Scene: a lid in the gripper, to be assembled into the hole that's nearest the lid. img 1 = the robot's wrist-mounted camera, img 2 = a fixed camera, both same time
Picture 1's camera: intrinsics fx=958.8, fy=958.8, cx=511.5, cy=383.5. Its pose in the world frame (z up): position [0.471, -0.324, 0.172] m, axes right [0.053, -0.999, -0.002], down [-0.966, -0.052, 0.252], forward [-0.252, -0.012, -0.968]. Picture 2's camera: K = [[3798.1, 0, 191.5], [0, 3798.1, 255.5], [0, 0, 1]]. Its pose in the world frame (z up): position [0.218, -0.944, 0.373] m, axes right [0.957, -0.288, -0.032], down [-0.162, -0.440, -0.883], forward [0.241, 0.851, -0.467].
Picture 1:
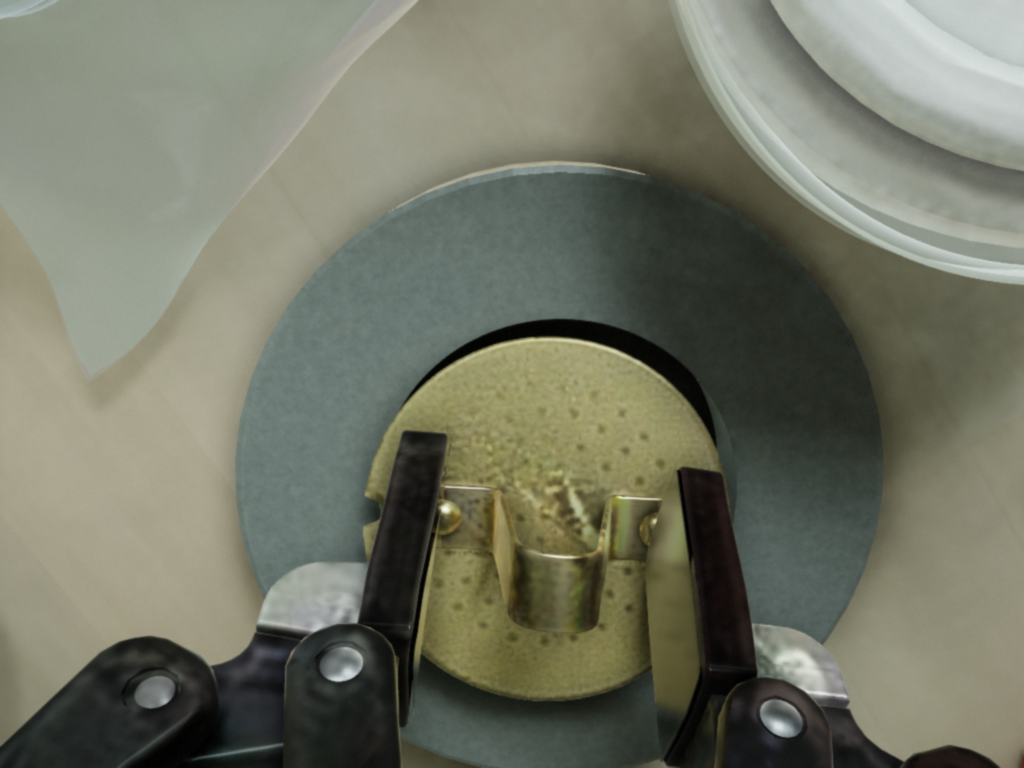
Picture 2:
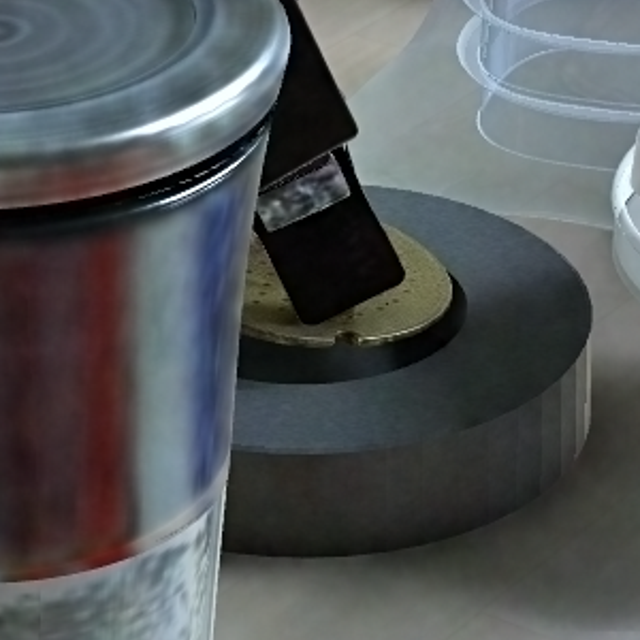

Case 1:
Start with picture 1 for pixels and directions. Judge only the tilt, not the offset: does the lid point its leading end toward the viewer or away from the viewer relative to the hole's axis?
away
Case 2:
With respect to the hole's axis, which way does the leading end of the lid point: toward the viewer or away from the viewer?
away
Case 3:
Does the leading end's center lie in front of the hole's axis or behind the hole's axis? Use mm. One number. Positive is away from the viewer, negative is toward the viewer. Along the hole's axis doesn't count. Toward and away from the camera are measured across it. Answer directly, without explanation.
1
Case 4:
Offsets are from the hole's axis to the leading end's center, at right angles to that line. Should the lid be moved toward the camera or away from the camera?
toward the camera
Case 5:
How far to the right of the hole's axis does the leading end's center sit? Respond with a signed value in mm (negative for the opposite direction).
-2
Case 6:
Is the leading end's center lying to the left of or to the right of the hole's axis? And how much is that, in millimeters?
left, 2 mm
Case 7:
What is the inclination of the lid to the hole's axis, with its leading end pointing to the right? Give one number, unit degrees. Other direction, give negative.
-3
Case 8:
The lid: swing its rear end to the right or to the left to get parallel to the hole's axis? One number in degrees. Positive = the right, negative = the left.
-3
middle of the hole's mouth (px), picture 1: (558, 497)
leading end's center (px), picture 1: (547, 519)
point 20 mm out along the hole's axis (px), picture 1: (565, 547)
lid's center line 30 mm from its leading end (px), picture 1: (564, 572)
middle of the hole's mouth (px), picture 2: (310, 307)
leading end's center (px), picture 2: (298, 278)
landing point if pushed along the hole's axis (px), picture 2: (299, 304)
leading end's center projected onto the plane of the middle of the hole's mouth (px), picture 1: (546, 506)
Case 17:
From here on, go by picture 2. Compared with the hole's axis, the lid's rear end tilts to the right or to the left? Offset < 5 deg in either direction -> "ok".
right
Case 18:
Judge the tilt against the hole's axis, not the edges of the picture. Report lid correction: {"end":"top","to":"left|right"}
{"end":"top","to":"left"}
